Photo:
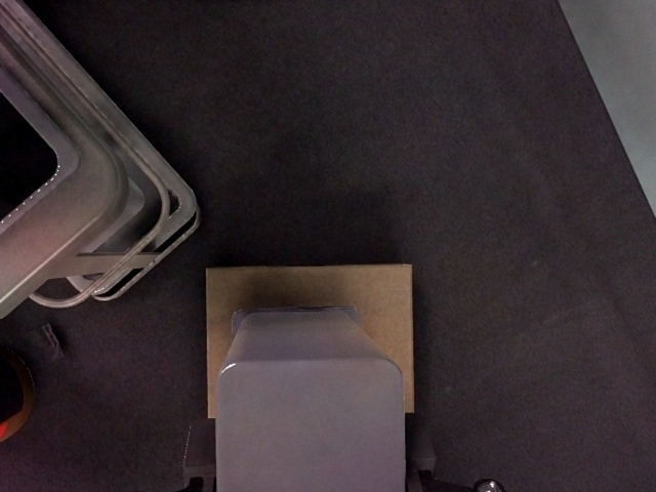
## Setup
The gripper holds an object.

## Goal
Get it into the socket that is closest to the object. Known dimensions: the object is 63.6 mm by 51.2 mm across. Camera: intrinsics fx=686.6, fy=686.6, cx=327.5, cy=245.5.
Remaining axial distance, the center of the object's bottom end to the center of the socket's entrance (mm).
Unclear when looking along the axis: roughly 9 to 41 mm. A look from the side would settle it.
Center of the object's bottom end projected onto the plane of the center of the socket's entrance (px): [295, 376]
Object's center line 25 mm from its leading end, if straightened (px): [299, 399]
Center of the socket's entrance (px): [294, 383]
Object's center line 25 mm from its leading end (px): [299, 399]
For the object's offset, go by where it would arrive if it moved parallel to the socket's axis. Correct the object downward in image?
Yes
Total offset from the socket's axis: 2.6 mm
